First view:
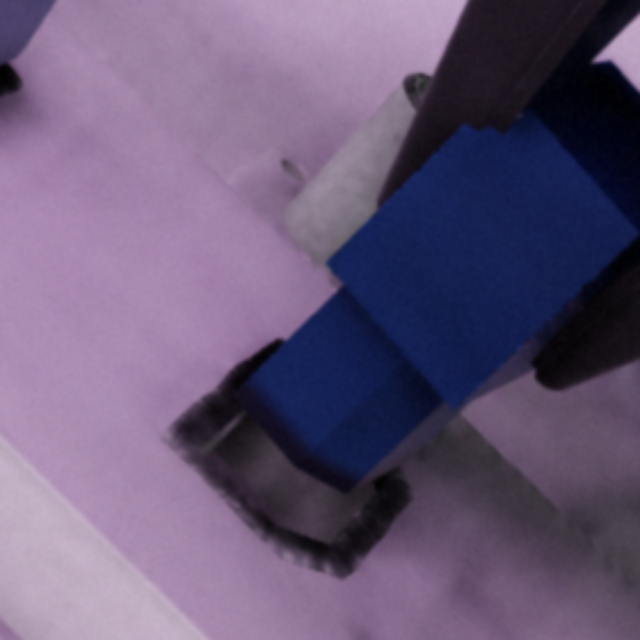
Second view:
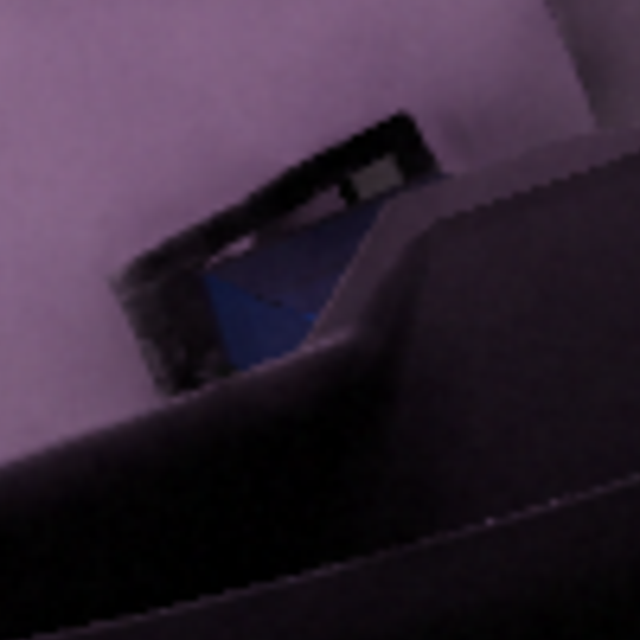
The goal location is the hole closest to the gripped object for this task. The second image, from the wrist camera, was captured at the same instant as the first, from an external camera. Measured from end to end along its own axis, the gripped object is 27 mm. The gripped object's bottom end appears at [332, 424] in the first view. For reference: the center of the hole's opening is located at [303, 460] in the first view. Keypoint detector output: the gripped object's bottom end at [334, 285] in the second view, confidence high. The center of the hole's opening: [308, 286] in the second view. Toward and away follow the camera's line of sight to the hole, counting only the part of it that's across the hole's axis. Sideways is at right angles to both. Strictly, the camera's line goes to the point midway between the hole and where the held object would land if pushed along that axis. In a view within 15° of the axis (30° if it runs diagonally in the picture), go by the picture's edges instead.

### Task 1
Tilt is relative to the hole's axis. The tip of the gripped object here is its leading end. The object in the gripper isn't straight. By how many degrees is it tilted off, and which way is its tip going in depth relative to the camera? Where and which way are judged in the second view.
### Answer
2°, tip toward the camera
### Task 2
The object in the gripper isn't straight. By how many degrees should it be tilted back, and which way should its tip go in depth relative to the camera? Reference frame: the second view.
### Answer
2°, tip away from the camera
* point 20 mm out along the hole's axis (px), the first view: [508, 250]
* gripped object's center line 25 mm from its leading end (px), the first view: [605, 160]
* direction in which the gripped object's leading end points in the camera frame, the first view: [-0.67, 0.62, 0.40]
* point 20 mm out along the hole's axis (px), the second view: [472, 341]
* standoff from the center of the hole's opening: 3.0 mm
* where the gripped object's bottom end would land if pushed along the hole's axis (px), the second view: [313, 278]
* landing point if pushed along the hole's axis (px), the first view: [302, 454]
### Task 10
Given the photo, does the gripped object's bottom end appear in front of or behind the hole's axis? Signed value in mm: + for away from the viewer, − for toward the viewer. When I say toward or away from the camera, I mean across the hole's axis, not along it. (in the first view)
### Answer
0.5
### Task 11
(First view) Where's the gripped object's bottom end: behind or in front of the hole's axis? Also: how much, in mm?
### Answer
behind, 0.5 mm
